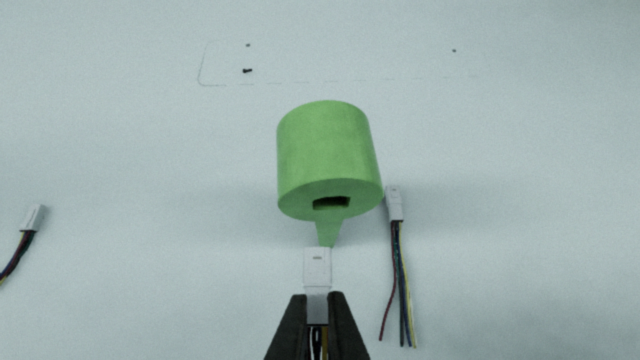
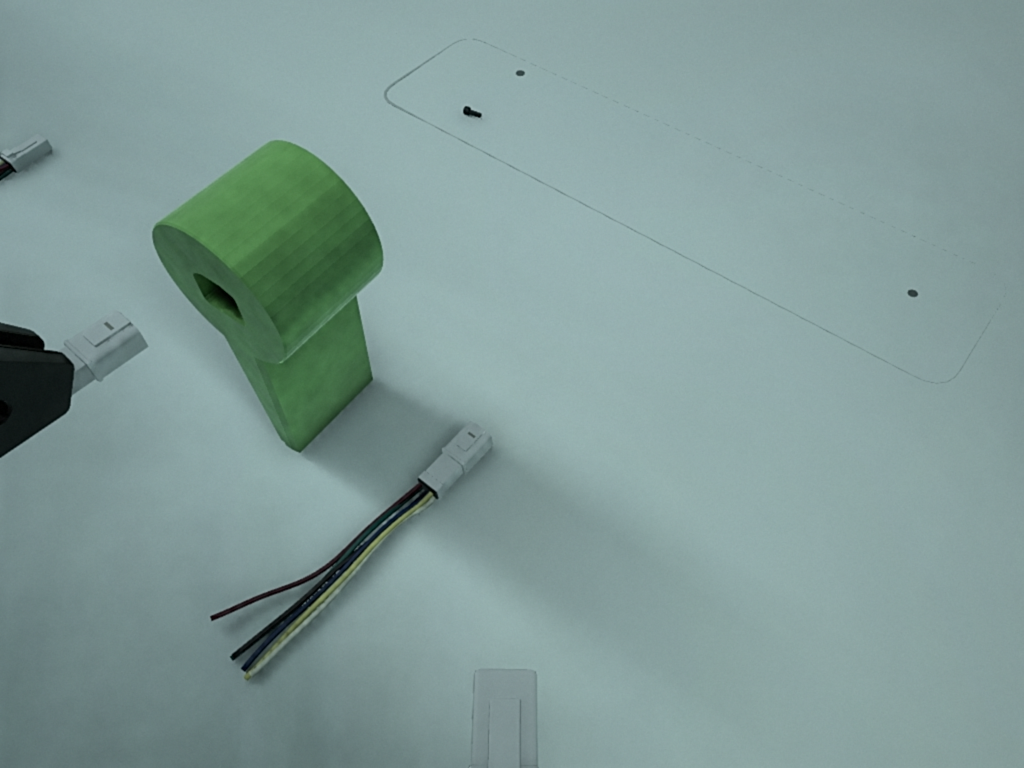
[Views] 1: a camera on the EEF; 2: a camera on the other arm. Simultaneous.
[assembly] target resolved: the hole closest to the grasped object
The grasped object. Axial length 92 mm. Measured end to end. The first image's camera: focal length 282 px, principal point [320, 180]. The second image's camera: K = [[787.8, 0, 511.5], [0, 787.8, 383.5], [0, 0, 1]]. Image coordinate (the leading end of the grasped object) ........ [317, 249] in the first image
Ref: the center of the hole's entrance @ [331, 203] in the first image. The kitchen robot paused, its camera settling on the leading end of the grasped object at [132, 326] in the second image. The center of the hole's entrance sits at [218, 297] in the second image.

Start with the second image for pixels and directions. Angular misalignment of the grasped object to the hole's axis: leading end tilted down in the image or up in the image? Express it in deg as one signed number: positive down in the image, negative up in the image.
6
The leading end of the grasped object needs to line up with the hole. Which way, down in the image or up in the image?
Down
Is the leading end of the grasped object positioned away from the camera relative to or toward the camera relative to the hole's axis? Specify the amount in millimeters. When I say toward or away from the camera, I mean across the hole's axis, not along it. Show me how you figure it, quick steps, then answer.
The second image: leading end at [132, 326], hole at [218, 297]
The first image: leading end at [317, 249], hole at [331, 203]
Let g be the gap along the axis, d the offset away from the second image's camera, and s the offset downward in the second image
s ≈ -7.6 mm
In the second image it looks 20.1 mm out along the axis: 0.96 g + 0.29 d + 0.01 s = 20.1
In the first image it looks -7.4 mm across the axis (right is positive): -0.74 d + 0.67 s = -7.4
Solving: g = 20.1 mm, d = 3.1 mm
=> Away, 3.1 mm
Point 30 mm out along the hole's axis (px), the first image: [339, 274]
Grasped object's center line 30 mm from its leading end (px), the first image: [314, 336]
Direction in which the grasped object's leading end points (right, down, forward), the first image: [0.04, -0.88, 0.48]
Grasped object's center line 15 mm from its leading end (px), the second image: [76, 362]
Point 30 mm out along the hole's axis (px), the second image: [124, 374]
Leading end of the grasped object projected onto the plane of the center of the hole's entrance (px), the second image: [194, 277]
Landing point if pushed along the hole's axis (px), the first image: [313, 202]
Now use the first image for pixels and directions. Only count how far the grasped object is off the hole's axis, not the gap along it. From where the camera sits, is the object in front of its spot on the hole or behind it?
in front
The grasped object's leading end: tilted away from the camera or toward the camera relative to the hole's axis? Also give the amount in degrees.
Away, 1°
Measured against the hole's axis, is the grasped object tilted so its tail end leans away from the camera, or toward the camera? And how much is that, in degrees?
Toward, 1°
